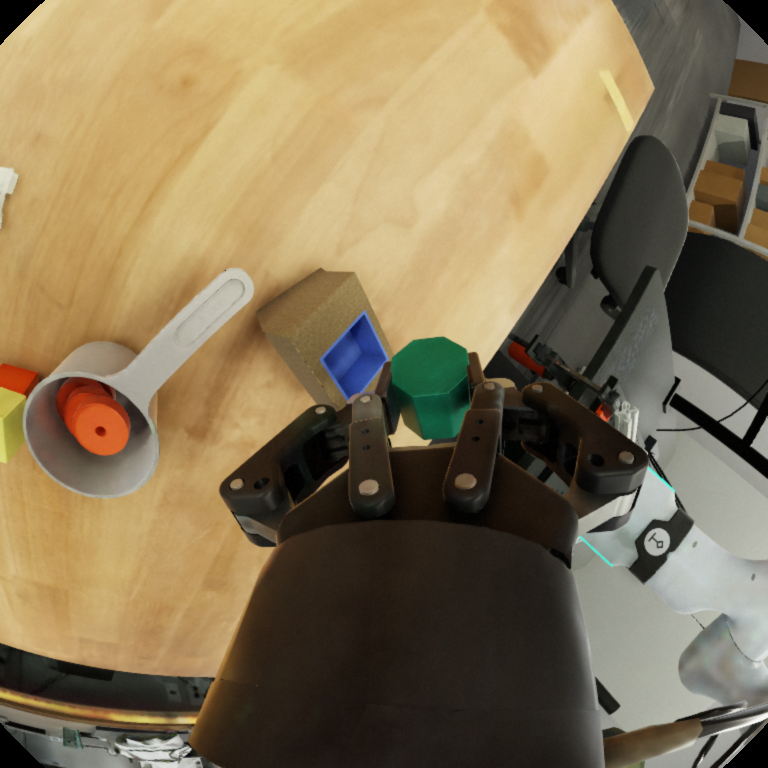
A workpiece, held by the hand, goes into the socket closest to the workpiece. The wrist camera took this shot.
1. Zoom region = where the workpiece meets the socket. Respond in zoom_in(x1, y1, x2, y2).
zoom_in(290, 220, 520, 450)
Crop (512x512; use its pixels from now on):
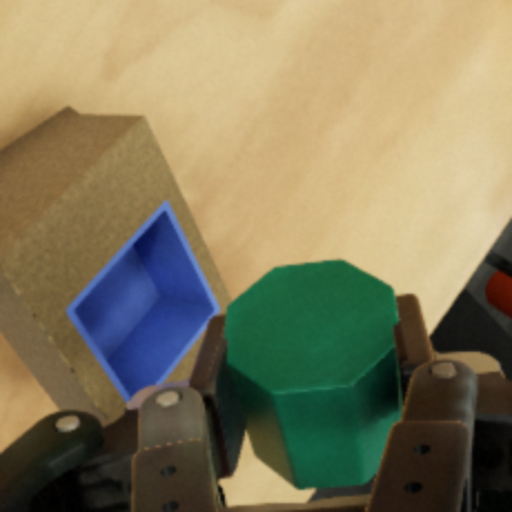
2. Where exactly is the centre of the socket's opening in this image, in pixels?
[150, 309]
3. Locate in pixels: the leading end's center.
[264, 339]
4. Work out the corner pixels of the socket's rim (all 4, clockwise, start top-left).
[165, 209], [215, 309], [137, 407], [73, 310]
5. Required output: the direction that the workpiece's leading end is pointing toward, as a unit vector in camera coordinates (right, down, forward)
[-0.64, -0.47, 0.61]
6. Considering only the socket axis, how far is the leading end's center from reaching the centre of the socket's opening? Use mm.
37.8 mm
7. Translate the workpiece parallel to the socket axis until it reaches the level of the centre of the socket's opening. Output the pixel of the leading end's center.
[153, 310]
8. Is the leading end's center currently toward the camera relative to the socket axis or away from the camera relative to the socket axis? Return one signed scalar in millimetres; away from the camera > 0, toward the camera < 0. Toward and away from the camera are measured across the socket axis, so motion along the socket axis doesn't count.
+1.2
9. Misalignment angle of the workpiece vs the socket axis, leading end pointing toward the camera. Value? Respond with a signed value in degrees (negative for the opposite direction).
-2
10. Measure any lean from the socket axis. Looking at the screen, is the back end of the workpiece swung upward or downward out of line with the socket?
downward
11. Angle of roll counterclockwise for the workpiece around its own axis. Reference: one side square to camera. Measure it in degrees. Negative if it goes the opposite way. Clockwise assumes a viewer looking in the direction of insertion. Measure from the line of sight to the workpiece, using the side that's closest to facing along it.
-27
